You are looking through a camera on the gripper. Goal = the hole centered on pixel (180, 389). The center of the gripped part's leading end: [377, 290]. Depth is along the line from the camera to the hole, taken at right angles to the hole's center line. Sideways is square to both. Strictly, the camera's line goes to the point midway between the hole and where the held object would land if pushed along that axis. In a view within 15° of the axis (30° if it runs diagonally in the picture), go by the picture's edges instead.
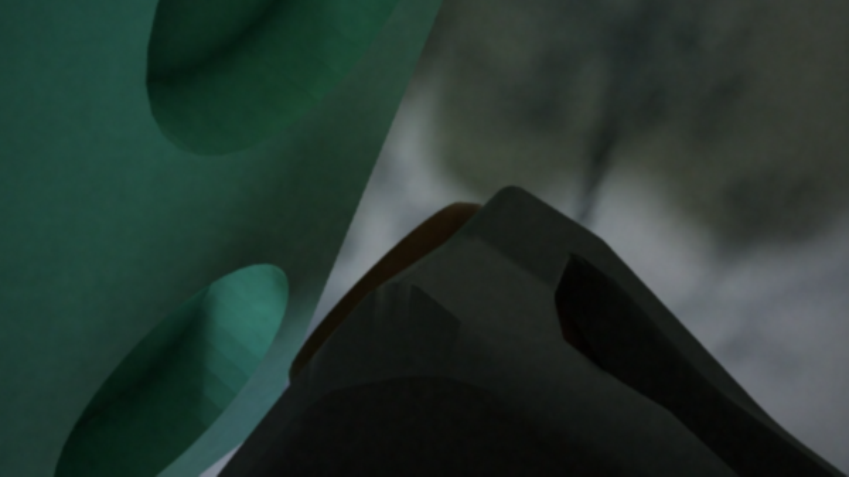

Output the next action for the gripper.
Swing the gripped part's tail end 5° up in the image and 7° towards the camera, pivoting on its leading end. Shift the gripped part 22 mm down in the image and 10 mm towards the camera. Then slide it straight in.
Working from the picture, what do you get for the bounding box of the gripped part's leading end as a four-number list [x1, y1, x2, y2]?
[280, 194, 468, 383]
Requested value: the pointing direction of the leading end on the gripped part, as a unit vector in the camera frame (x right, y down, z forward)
[-0.71, -0.68, 0.18]
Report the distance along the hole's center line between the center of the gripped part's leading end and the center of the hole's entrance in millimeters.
7 mm
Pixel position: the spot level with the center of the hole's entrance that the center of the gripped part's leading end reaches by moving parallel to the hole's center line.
[335, 256]
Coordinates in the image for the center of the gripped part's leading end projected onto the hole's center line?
[224, 429]
